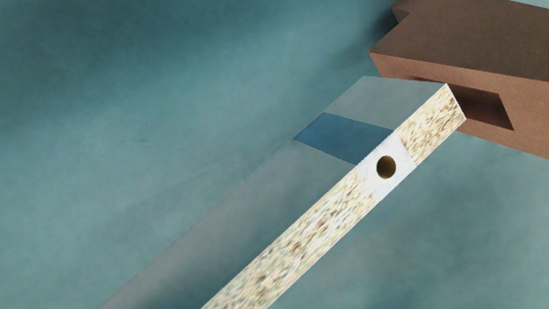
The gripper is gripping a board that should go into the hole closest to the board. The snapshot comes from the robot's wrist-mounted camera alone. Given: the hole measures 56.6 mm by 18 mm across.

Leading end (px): [409, 94]
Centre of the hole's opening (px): [449, 98]
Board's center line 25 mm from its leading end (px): [362, 136]
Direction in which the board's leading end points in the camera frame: [0.74, -0.64, 0.20]
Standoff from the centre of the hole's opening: 15 mm
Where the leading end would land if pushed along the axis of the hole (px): [436, 70]
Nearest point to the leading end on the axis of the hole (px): [424, 123]
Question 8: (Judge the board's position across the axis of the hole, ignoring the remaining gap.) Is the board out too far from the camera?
No
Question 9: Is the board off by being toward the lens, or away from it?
Toward the lens, 9 mm.
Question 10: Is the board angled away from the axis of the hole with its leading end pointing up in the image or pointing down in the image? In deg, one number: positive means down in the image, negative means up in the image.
+1
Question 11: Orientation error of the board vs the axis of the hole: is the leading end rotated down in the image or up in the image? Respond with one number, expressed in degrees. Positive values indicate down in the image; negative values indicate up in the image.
+1
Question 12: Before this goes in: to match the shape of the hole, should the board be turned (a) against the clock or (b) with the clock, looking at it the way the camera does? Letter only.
b
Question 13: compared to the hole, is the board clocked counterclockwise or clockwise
counterclockwise
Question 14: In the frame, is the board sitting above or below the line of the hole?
Above
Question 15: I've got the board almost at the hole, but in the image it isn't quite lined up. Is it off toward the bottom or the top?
top
